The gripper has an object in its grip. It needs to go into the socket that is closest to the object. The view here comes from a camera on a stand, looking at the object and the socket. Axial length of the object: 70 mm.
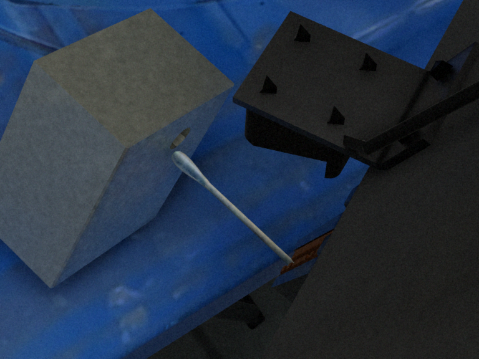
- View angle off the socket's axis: 76°
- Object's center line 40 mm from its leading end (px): [265, 238]
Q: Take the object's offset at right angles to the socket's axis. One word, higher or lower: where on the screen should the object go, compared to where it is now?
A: higher
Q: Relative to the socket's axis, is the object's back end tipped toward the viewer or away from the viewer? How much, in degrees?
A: Toward, 7°
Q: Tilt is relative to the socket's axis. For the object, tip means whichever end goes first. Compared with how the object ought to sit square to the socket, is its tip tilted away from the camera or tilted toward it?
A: Away from the camera
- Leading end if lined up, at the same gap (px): [183, 141]
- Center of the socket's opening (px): [180, 138]
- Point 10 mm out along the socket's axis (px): [203, 159]
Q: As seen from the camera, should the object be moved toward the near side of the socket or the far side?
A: near
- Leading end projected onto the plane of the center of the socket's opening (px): [170, 150]
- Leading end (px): [173, 153]
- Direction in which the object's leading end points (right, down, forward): [-0.70, -0.64, 0.31]
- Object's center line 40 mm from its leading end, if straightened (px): [267, 240]
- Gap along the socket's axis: 1.3 mm
